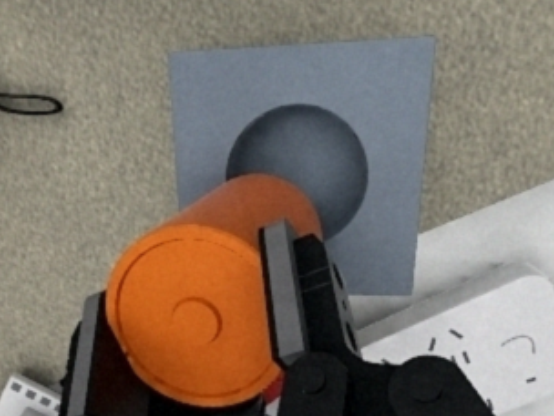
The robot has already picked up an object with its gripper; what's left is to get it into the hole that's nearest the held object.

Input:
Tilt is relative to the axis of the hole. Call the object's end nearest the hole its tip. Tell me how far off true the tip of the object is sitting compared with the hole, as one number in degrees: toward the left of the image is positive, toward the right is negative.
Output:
-6°
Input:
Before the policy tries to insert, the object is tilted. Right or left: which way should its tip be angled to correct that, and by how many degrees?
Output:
Left, 6 degrees
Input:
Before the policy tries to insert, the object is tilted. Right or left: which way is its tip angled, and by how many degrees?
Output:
Right, 6 degrees
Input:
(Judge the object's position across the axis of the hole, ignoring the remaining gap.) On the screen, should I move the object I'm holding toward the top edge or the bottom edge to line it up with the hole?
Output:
top
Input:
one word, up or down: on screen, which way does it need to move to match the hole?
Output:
up
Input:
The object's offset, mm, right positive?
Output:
-12.9 mm
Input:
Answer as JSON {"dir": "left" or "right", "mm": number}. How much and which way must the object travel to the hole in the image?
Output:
{"dir": "right", "mm": 12.9}
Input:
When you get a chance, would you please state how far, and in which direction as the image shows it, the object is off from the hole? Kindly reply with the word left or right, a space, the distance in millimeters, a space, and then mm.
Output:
left 12.9 mm
